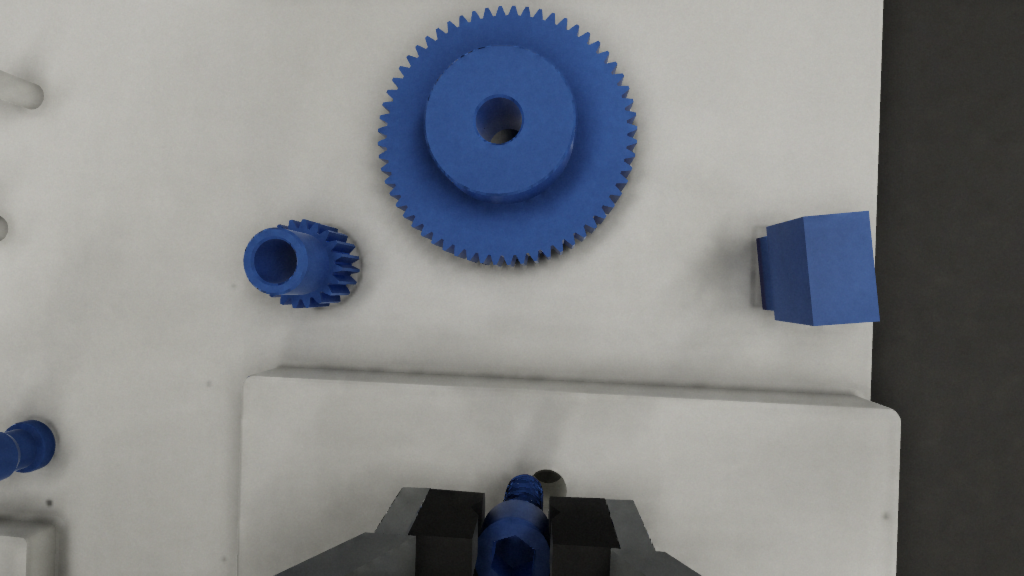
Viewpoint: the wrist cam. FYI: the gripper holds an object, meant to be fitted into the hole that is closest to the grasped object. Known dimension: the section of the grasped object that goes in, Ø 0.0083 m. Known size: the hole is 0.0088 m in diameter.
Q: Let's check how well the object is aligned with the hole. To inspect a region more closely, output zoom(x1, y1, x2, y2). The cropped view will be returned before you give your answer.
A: zoom(450, 426, 600, 576)
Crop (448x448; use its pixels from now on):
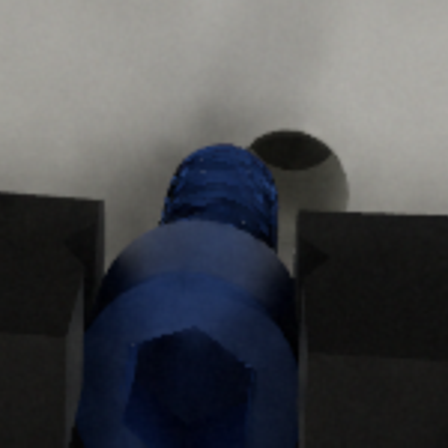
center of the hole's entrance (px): (288, 189)
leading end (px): (223, 197)
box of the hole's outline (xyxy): [231, 132, 346, 247]
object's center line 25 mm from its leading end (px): (191, 363)
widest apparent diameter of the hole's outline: 118 px
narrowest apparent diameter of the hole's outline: 112 px
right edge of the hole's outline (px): (347, 198)
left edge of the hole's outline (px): (231, 181)
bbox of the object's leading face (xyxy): [168, 141, 278, 254]
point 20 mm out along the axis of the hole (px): (281, 328)
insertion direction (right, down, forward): [0.10, 0.00, 1.00]
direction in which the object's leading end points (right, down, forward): [0.10, 0.07, 0.99]
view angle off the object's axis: 20°
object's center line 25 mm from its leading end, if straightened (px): (192, 393)
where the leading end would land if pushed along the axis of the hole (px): (227, 172)

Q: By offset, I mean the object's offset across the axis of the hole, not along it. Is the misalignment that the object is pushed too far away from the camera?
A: No

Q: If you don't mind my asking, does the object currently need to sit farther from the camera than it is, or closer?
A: farther

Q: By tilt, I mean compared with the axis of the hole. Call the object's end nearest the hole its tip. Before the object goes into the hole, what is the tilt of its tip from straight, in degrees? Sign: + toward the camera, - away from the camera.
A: -4°

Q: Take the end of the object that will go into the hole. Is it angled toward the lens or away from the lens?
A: Away from the lens
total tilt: 4°
